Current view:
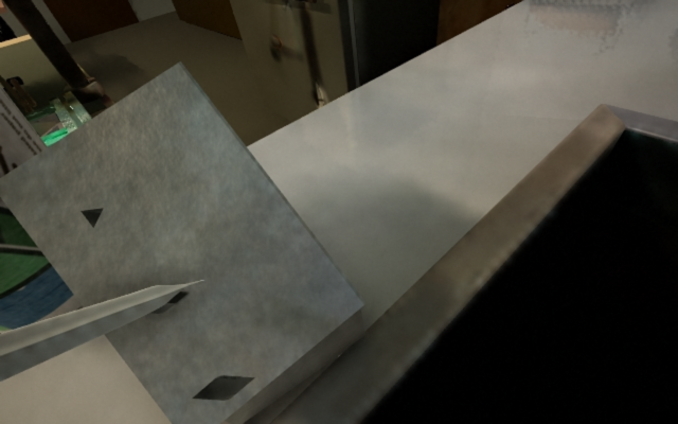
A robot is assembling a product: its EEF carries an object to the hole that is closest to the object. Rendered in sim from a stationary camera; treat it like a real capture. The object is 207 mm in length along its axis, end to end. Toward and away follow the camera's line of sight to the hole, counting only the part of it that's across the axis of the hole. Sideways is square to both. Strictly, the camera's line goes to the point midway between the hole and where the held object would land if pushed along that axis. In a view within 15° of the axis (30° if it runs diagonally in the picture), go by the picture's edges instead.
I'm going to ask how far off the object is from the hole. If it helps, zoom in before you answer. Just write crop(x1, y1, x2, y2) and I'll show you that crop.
crop(0, 64, 360, 424)
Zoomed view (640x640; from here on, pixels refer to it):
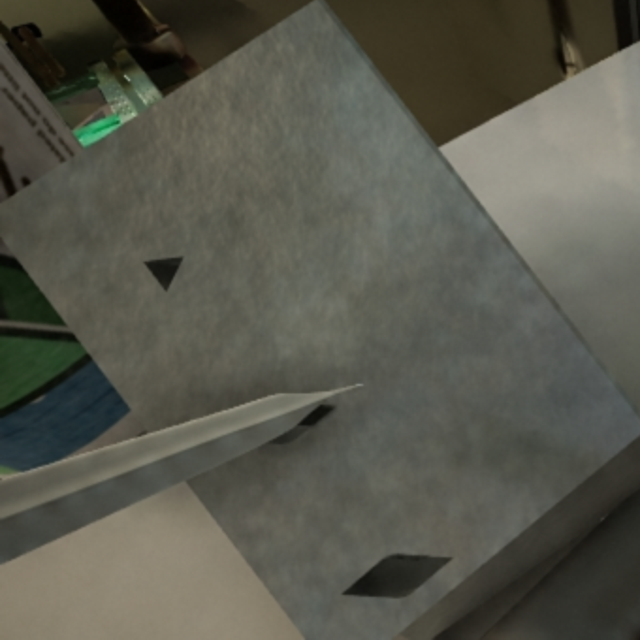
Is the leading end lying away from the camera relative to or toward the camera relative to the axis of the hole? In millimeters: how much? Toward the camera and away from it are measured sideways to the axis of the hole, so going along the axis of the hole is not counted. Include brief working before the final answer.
Leading end at [310, 400], hole at [280, 422]
Gap along the axis ≈ 5.8 mm
Pushed straight in, it lands at [329, 393]
Its miss has a component of 56.4 px toward the camera
Scale that way ≈ 7.98 px/mm
Offset = 56.4 / 7.98 = 7.1 mm
Final answer: Toward, 7.1 mm
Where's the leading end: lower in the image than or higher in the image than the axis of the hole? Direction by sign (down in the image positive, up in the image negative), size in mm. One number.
-1.2
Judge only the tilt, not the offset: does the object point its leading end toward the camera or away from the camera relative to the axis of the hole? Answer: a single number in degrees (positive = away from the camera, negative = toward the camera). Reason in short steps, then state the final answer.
If it were straight, the object would be seen about 24° from end-on
It's seen about 24° from end-on
Its rear end leans 24 - 24 = 0°
Final answer: 0
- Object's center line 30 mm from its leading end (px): [116, 472]
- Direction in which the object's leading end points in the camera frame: [-0.07, 0.08, 0.99]
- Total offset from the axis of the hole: 7.2 mm
